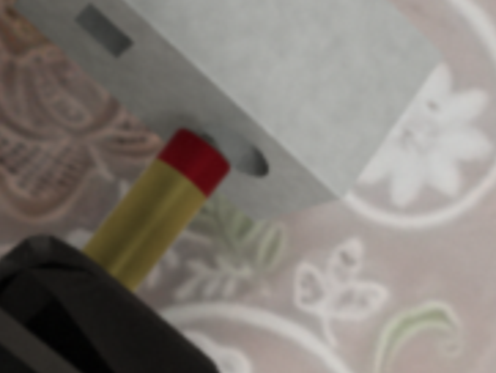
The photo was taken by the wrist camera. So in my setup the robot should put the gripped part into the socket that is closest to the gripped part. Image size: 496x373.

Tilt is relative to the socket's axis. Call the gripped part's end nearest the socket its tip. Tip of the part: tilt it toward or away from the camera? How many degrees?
Away, 12°

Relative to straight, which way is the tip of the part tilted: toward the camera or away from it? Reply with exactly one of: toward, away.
toward

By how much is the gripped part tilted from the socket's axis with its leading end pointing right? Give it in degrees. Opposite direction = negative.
1

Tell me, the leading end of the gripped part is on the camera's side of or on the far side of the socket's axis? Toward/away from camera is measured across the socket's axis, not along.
camera's side

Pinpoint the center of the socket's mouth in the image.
(234, 150)

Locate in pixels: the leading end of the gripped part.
(211, 139)

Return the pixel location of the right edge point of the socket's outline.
(267, 174)

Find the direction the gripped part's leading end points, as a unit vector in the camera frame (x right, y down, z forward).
[0.62, -0.78, 0.11]

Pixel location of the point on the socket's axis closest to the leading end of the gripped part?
(223, 164)

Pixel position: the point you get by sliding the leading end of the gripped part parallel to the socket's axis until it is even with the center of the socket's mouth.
(222, 125)
